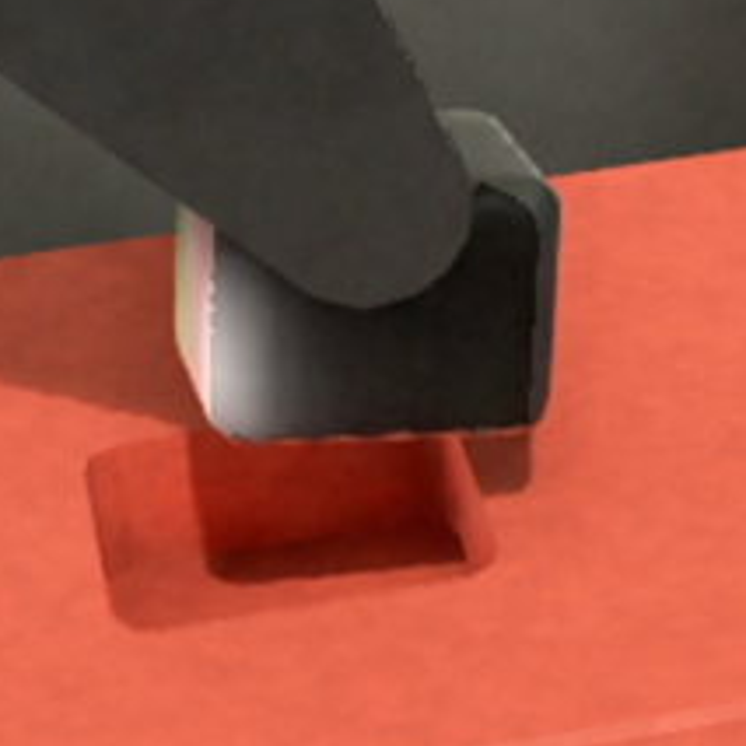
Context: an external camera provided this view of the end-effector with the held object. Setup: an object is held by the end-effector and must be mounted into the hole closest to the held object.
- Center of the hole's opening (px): (287,508)
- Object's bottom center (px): (358,398)
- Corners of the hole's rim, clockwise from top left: (79,450), (442,391), (506,570), (115,637)
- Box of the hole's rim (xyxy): [79, 391, 506, 637]
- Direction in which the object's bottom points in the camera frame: [-0.07, 0.94, 0.32]
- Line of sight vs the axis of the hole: 55.5°
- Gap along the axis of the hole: 5 mm
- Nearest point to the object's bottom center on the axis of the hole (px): (276,403)
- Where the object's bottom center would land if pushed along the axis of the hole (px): (368,503)
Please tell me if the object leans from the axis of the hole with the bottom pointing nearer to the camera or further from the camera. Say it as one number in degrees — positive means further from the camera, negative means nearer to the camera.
-11.7
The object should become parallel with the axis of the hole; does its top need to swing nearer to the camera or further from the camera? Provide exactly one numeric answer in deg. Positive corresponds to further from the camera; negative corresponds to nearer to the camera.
-11.7
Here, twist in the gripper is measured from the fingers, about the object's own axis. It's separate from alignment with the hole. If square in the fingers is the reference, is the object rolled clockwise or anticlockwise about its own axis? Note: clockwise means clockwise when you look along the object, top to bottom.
Anticlockwise
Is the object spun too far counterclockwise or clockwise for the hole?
Counterclockwise
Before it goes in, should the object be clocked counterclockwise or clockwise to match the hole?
clockwise
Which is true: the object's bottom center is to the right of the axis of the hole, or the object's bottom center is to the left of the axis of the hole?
Right
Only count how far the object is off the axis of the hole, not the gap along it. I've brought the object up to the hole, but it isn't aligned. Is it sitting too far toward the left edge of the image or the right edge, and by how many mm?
The right edge, 3 mm
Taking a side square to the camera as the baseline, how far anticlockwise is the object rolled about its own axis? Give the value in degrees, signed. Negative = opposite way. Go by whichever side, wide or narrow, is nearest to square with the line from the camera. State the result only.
12.0
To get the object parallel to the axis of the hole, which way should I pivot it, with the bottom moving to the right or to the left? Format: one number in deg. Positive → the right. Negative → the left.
7.2
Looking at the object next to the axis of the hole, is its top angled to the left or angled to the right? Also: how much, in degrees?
Right, 7.2°
